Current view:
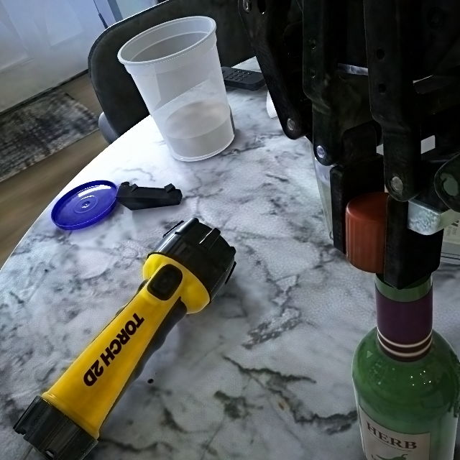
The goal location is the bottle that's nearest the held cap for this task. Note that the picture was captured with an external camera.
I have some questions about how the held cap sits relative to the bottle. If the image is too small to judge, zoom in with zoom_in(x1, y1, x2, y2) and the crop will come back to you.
zoom_in(300, 180, 460, 340)
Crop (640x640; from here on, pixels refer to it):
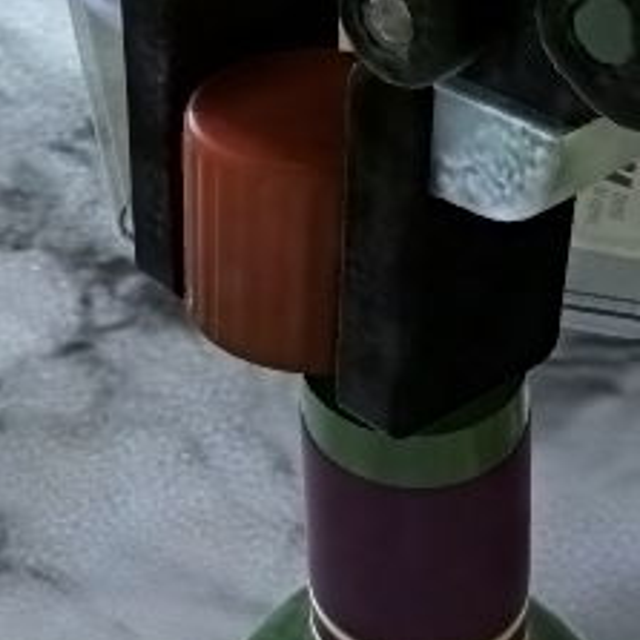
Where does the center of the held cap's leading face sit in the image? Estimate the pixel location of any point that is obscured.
[312, 300]
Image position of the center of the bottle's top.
[411, 352]
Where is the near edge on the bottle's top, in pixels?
[417, 437]
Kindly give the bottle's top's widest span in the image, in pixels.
231
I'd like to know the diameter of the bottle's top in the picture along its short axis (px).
162
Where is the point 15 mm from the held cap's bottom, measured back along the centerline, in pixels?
[316, 169]
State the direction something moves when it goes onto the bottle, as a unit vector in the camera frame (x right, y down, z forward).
[0.25, 0.72, 0.65]
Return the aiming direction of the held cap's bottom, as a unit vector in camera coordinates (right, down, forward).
[0.14, 0.84, 0.53]
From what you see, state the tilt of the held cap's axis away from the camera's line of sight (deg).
54.0
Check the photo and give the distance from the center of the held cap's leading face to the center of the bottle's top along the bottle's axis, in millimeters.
3.2
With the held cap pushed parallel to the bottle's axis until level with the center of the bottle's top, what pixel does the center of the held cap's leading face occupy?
[314, 322]
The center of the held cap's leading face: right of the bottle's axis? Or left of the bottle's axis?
Left
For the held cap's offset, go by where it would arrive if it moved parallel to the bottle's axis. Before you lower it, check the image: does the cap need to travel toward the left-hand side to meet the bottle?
No
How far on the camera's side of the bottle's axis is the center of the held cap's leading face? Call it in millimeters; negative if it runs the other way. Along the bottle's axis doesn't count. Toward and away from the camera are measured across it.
-4.0
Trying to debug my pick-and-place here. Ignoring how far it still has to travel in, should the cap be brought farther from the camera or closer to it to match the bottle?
Closer
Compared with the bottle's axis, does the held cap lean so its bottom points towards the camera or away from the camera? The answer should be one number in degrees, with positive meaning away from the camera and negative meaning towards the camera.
-11.0
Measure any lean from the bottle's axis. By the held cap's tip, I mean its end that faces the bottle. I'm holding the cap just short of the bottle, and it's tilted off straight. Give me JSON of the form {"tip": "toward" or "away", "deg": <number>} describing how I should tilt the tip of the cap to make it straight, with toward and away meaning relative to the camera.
{"tip": "away", "deg": 11.0}
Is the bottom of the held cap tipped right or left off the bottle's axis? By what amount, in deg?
3.8 deg left
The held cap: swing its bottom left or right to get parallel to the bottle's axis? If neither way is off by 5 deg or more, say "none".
none
